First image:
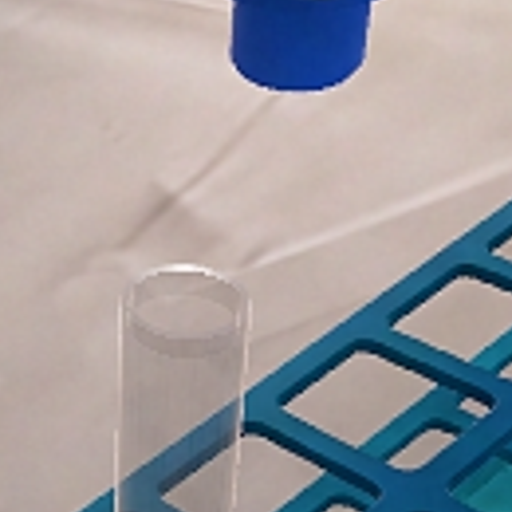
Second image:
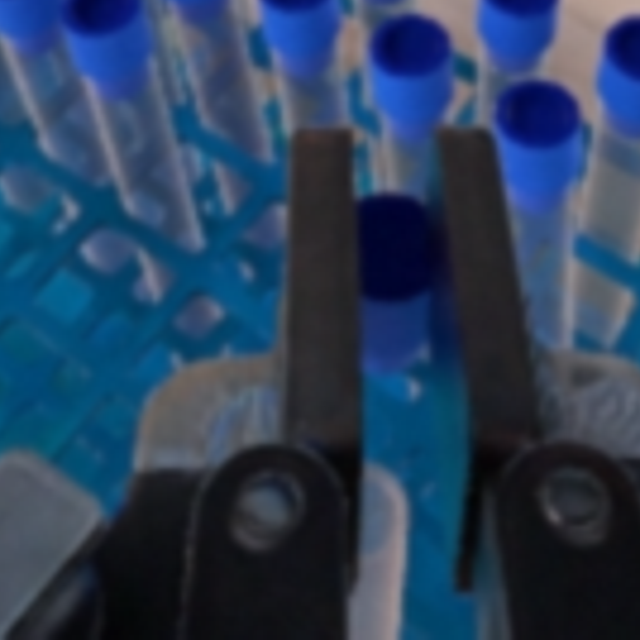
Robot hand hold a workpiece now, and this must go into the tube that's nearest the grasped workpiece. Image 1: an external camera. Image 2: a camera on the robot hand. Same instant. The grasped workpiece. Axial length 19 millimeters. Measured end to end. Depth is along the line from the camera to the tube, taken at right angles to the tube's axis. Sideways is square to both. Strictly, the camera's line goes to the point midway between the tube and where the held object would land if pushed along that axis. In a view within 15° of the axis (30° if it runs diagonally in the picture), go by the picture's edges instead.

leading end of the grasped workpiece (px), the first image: [294, 65]
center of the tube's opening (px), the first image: [184, 301]
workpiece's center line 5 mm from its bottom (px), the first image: [300, 10]
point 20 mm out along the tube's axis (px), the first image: [193, 120]
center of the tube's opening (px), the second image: [360, 510]
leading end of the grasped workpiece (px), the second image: [382, 336]
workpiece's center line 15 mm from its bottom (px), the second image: [387, 264]
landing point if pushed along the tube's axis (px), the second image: [377, 446]
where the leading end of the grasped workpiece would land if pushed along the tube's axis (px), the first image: [272, 322]
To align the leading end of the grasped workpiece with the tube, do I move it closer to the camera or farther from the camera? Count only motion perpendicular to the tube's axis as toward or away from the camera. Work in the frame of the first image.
farther
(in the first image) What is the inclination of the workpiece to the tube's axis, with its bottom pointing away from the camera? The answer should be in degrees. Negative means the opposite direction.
0
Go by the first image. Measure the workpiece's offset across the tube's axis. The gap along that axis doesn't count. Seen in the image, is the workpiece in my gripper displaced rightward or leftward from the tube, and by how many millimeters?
Rightward, 7.6 mm
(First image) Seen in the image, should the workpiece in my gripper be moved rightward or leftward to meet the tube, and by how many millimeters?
Leftward, 7.6 mm
